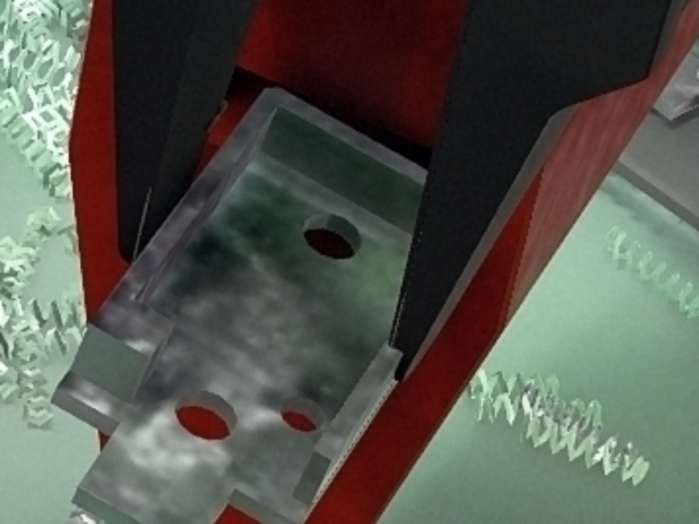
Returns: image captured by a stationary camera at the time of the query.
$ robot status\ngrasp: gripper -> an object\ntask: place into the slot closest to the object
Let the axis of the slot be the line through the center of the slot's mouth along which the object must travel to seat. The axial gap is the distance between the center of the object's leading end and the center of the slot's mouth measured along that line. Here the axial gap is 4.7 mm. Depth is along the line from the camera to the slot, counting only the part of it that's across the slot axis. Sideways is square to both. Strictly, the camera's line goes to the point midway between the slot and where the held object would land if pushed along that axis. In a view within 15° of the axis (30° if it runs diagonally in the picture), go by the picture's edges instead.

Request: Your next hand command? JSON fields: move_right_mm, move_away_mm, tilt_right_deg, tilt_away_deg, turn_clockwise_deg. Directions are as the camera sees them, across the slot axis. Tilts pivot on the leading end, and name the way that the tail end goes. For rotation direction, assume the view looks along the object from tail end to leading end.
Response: {"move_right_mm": -5.6, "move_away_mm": 5.4, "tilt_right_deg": 0, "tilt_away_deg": 1, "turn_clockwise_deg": -9}

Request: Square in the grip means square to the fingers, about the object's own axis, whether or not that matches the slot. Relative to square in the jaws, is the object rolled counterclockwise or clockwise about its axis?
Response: clockwise

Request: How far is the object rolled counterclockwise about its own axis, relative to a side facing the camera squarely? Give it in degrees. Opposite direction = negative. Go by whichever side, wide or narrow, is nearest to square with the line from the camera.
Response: +8.2

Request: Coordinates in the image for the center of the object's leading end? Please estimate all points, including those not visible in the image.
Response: [370, 176]

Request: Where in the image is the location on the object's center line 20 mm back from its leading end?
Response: [253, 342]

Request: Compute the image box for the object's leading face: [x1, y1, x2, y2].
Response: [243, 81, 499, 271]

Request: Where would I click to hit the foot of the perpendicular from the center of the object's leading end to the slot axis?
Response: [274, 174]

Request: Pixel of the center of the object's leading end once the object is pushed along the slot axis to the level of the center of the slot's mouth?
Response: [397, 139]

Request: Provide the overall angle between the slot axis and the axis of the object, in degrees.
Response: 0.7
